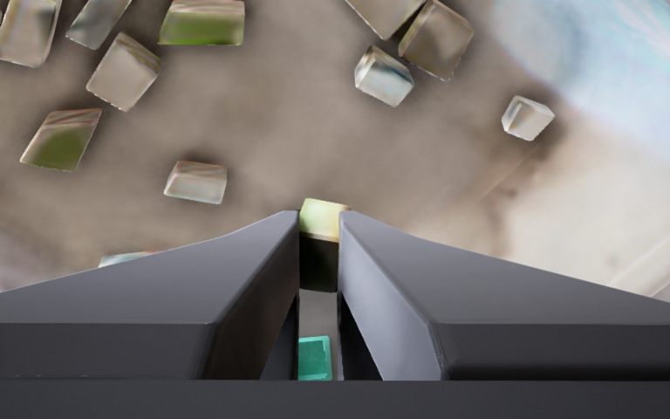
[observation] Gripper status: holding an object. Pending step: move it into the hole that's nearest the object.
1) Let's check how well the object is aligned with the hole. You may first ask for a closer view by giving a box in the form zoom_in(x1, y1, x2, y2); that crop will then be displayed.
zoom_in(180, 109, 490, 419)
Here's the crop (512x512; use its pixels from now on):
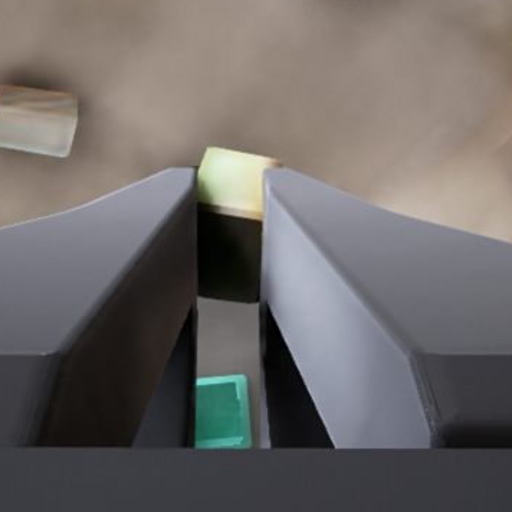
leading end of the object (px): (234, 272)
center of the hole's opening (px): (199, 416)
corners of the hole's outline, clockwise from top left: (159, 388), (237, 380), (242, 444), (159, 453)
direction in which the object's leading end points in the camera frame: [-0.02, 0.71, 0.70]
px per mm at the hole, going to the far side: 7.3
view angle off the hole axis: 46 degrees
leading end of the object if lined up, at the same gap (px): (185, 317)
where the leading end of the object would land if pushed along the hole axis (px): (246, 369)
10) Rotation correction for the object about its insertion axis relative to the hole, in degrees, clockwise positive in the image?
-15
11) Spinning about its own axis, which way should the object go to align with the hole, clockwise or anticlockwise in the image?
It should go anticlockwise.
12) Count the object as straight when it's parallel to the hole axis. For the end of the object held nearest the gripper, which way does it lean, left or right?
right
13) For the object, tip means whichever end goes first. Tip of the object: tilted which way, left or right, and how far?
5° to the left
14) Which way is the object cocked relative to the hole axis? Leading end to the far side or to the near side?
far side
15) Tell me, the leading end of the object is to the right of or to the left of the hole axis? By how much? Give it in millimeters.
right, 5.2 mm
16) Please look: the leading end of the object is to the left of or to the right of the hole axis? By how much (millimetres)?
right, 5.2 mm
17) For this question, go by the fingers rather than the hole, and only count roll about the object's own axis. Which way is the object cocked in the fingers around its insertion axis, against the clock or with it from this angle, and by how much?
With the clock, 12°
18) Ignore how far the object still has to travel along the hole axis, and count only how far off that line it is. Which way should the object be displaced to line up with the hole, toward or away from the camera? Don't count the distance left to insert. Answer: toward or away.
toward
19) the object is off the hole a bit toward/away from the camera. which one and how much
away, 5.5 mm
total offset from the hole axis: 7.6 mm
